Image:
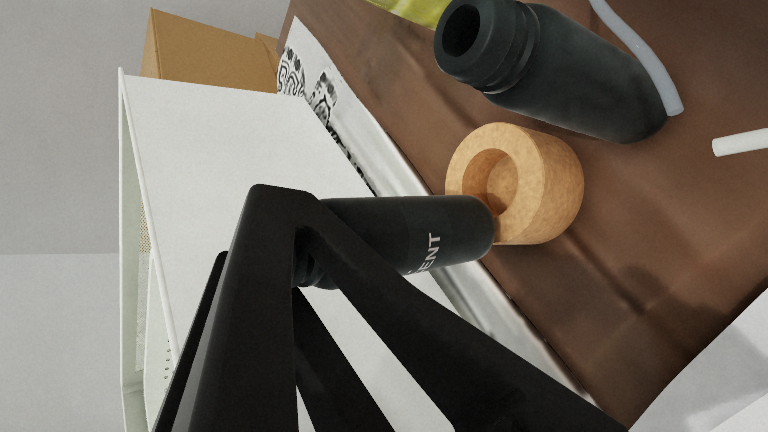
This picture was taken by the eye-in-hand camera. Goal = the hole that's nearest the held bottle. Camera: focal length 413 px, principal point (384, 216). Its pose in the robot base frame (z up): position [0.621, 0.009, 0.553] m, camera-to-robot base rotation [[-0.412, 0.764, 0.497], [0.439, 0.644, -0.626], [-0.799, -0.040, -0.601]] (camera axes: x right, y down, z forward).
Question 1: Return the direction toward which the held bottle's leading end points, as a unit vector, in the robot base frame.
[0.00, -0.13, -0.99]
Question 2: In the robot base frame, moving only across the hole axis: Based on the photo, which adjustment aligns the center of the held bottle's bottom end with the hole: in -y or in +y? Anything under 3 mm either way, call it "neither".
-y
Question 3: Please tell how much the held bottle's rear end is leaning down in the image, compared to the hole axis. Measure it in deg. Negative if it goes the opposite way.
+5
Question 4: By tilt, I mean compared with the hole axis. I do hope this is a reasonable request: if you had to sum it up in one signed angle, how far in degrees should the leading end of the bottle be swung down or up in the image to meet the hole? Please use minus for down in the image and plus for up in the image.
-5°
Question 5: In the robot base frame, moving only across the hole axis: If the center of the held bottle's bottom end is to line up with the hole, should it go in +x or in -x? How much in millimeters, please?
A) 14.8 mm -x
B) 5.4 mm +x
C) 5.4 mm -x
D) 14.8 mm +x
A
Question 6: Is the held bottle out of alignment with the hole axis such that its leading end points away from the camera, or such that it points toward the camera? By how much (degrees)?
Away, 6°
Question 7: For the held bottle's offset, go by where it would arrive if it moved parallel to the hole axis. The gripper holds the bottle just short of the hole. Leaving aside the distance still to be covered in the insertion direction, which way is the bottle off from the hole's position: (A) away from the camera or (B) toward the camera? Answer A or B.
A
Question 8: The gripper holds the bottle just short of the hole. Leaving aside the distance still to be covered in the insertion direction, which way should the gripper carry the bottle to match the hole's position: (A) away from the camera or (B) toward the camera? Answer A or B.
B
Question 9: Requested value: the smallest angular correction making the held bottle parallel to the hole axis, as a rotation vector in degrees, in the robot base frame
[8, 0, 0]
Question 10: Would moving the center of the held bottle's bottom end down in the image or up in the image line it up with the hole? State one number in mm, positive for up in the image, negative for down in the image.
+16.3
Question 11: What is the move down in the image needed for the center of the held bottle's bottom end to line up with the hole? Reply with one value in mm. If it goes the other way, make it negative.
-16.3
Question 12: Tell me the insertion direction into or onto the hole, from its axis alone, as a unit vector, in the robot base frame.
[0.00, 0.00, -1.00]
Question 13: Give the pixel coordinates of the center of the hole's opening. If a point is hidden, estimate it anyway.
(488, 183)
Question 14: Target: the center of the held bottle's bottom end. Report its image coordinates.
(468, 227)
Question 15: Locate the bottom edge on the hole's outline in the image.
(484, 218)
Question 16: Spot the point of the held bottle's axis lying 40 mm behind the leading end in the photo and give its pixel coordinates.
(387, 237)
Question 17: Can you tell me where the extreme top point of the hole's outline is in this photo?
(491, 148)
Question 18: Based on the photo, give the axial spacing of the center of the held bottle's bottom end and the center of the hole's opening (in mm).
5.0 mm
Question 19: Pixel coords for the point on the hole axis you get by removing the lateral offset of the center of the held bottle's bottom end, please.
(478, 182)
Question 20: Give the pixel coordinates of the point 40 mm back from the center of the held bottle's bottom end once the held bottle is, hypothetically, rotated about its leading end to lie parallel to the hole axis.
(378, 224)
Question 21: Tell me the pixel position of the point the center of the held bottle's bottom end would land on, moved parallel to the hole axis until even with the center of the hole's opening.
(478, 227)
